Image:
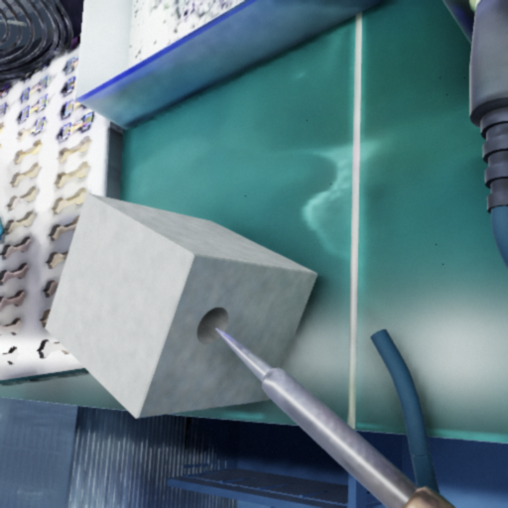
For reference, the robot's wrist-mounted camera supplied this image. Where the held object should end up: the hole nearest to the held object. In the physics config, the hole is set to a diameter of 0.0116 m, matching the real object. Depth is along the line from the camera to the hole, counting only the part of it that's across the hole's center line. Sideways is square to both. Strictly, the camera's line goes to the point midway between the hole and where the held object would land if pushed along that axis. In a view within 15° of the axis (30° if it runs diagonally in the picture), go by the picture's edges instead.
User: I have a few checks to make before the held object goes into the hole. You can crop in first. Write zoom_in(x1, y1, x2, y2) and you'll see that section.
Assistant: zoom_in(190, 270, 290, 370)
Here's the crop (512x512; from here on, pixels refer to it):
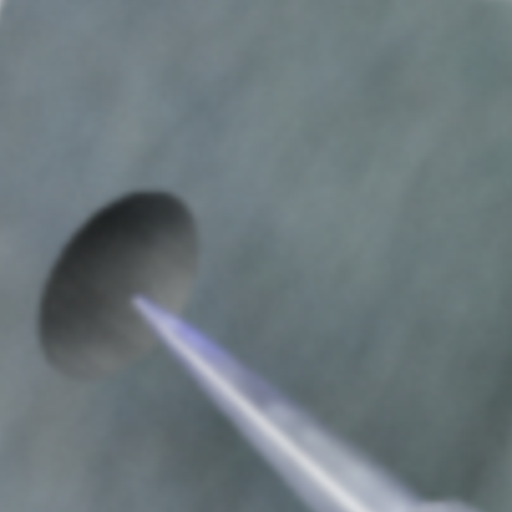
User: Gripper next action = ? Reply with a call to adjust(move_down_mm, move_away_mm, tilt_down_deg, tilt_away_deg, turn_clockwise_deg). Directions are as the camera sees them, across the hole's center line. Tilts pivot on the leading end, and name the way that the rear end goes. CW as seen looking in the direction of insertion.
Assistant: adjust(-0.1, -0.2, -7, -13, 0)
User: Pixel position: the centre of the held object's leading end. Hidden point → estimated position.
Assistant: (136, 298)
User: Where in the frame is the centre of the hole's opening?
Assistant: (120, 286)
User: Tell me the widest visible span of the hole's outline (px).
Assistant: 210 px
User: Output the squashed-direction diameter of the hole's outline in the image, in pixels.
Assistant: 132 px
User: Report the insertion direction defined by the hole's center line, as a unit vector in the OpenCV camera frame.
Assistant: [-0.68, -0.35, 0.64]
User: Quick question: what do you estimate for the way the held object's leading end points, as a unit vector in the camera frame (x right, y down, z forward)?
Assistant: [-0.70, -0.54, 0.47]
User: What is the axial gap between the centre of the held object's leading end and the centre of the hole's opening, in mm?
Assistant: 1.3 mm
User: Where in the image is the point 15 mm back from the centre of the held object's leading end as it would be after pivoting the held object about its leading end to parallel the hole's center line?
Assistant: (320, 424)
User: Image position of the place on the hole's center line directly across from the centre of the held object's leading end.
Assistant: (135, 296)
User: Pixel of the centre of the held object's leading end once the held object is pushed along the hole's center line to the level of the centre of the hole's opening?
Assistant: (121, 288)
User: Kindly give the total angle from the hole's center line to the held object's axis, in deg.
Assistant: 15°
